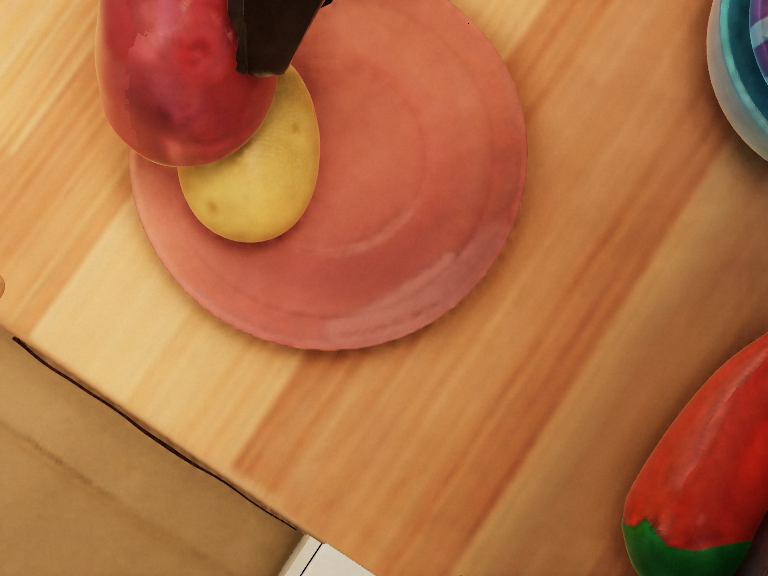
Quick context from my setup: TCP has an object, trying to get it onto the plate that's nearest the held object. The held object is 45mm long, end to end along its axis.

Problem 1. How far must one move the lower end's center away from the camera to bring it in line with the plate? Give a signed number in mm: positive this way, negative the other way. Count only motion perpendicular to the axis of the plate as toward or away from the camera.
-12
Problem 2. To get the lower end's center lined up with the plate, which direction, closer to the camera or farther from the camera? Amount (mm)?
Closer, 12 mm
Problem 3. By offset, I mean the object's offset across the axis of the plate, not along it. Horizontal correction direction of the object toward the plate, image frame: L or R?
R
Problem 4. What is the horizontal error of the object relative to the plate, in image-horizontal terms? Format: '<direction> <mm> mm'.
left 28 mm
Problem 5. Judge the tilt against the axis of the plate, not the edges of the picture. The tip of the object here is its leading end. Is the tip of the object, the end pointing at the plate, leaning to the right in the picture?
No
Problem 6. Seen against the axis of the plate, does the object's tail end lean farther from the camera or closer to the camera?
Farther
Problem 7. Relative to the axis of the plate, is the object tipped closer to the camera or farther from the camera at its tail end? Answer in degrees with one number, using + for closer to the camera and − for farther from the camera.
-9
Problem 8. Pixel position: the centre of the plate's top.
[329, 152]
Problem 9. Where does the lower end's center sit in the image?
[193, 85]
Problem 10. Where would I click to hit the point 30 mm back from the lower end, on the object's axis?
[182, 10]
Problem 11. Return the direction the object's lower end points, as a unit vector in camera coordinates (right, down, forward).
[-0.09, 0.32, 0.94]
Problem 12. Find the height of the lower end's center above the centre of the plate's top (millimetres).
34 mm
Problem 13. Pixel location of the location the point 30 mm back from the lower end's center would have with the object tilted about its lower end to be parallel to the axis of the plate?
[173, 35]
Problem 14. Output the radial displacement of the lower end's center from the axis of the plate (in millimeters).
30 mm
